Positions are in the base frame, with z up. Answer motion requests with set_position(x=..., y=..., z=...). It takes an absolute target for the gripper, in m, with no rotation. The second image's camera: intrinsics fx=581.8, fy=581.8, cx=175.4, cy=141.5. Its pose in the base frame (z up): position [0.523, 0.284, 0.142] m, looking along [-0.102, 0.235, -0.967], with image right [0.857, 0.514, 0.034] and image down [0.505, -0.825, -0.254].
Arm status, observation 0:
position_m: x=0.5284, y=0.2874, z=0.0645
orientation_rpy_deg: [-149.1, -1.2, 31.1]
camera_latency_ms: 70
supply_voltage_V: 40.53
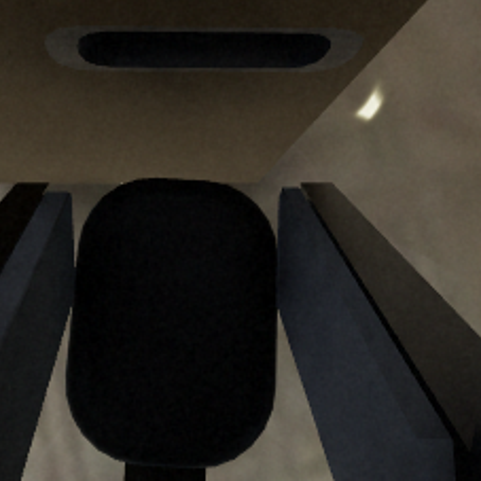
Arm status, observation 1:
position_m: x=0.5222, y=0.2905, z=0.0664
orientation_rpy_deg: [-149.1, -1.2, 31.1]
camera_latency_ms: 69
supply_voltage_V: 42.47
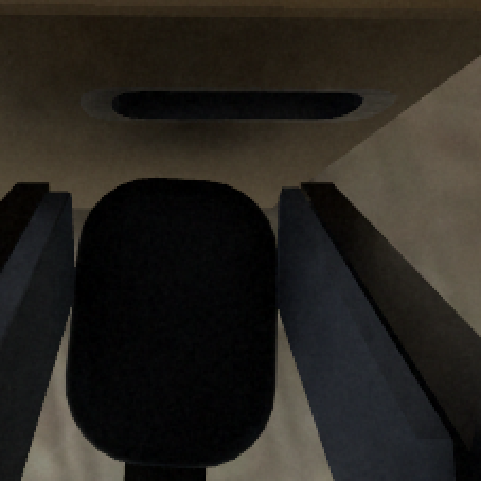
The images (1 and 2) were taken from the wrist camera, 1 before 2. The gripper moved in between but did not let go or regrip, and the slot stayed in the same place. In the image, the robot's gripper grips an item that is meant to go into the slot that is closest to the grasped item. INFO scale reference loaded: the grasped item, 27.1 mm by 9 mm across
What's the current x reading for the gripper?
0.5222
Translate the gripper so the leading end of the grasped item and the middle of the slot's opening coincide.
set_position(x=0.5242, y=0.2975, z=0.0846)
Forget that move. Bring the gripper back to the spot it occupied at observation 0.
set_position(x=0.5284, y=0.2874, z=0.0645)
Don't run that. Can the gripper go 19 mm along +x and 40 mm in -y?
set_position(x=0.5412, y=0.2505, z=0.0664)
